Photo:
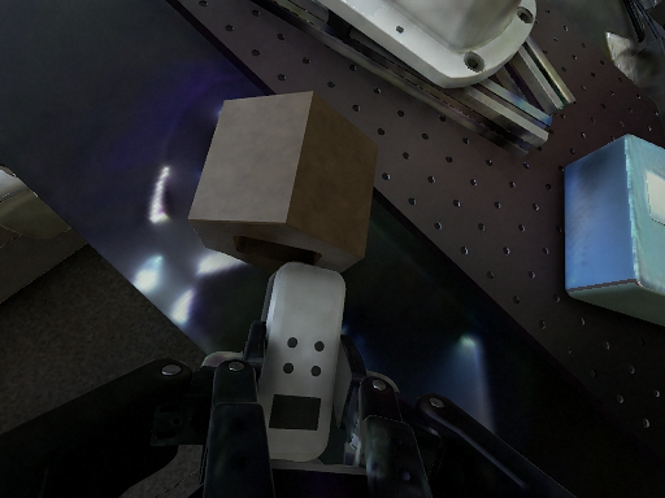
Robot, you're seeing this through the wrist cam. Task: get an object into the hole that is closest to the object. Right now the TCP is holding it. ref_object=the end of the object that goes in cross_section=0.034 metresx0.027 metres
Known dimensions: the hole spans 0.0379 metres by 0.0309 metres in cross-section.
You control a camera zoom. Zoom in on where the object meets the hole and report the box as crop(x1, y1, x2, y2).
crop(130, 138, 490, 498)
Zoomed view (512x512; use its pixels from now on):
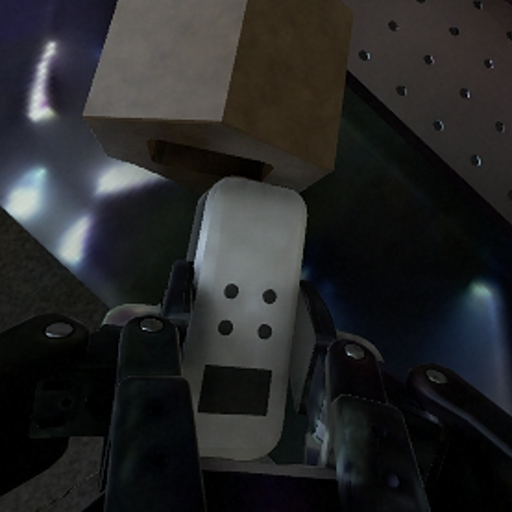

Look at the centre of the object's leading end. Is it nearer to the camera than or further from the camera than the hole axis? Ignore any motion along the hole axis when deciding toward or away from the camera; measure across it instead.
further

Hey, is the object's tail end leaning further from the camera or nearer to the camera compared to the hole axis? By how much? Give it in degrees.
nearer, 2°

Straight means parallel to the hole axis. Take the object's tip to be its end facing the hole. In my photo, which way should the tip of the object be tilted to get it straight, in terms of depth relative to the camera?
Toward the camera

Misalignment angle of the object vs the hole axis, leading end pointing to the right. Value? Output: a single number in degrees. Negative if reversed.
-1

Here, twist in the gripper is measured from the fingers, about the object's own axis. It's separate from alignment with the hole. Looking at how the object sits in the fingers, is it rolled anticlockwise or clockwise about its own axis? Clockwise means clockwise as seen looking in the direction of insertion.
clockwise

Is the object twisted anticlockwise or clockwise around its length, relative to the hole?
clockwise

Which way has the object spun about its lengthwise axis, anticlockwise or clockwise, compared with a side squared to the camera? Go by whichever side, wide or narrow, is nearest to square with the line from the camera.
clockwise
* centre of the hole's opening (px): [209, 163]
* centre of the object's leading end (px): [254, 187]
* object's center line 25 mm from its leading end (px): [243, 259]
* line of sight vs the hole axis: 76°
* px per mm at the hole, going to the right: 3.2
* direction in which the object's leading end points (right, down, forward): [0.13, -0.94, 0.31]
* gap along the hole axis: 2.0 mm
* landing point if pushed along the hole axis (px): [255, 181]
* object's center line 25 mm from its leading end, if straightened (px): [241, 259]
